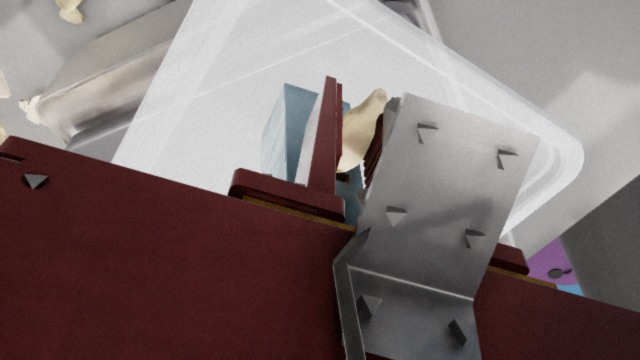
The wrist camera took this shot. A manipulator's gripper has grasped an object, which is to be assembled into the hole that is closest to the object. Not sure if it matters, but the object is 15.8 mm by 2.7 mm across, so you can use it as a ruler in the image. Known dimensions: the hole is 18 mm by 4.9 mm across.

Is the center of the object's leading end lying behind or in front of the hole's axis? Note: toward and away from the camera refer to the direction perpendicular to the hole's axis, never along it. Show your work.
Leading end at (334, 169), hole at (326, 172)
Gap along the axis ≈ 1.6 mm
Pushed straight in, it lands at (332, 173)
Its miss has a component of 2.6 px away from the viewer
Scale that way ≈ 1.66 px/mm
Offset = 2.6 / 1.66 = 1.6 mm
Final answer: behind
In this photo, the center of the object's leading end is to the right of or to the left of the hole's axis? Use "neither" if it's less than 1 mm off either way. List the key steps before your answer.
Leading end at (334, 169), hole at (326, 172)
Gap along the axis ≈ 1.6 mm
Pushed straight in, it lands at (332, 173)
Its miss has a component of 4.8 px to the right
Scale that way ≈ 2.77 px/mm
Offset = 4.8 / 2.77 = 1.7 mm
Final answer: right
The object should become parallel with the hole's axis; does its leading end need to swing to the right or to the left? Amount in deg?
1° right
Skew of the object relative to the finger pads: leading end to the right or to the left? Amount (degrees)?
7° left
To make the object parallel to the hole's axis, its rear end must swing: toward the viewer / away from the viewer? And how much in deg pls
8° toward
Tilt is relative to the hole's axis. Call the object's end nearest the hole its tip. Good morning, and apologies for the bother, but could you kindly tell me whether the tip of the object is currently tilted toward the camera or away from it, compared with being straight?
Toward
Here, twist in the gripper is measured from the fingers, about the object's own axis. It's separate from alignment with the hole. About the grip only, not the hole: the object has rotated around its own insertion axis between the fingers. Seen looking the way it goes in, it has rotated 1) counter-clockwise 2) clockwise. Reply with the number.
1
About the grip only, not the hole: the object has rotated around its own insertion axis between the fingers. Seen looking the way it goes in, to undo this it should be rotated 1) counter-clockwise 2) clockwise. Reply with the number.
2
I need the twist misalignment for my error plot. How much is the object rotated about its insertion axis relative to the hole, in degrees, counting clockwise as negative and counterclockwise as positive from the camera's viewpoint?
5°
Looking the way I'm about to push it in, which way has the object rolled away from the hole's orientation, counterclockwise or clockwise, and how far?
Counterclockwise, 5°.
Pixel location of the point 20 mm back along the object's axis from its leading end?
(360, 126)
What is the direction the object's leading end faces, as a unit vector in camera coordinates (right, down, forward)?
[-0.45, 0.74, 0.50]
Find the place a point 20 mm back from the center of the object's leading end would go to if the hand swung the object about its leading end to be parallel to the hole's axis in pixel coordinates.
(357, 128)
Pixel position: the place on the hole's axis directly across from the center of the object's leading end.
(328, 169)
